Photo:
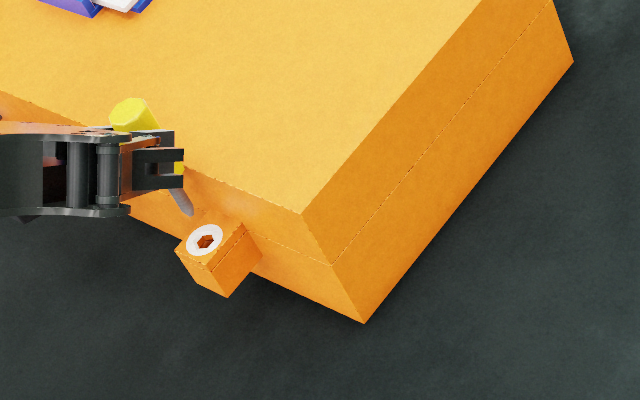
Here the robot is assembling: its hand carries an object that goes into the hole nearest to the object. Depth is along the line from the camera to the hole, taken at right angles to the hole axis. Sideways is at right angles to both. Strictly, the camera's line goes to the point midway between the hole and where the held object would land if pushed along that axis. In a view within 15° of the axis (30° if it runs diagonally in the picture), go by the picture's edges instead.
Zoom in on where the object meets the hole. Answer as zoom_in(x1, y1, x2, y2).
zoom_in(130, 170, 240, 280)
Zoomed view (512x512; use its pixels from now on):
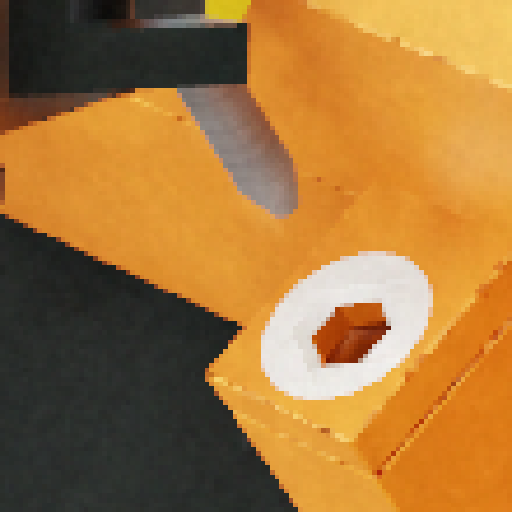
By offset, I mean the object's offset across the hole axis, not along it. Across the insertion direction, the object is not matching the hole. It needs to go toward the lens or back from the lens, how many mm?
Toward the lens, 7.8 mm.
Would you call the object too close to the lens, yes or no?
No
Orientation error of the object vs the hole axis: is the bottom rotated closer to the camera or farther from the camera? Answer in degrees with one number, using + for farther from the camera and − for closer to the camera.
-1
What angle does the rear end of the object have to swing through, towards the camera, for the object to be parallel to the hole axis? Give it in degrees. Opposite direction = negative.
1
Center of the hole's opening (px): (345,325)
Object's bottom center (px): (287,208)
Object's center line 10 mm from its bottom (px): (236,126)
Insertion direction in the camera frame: [0.36, 0.64, 0.68]
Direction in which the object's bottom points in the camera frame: [0.35, 0.66, 0.66]
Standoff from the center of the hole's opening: 7.1 mm
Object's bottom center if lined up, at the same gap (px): (308,271)
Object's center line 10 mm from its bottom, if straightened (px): (234,129)
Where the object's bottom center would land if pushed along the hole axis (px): (323,263)
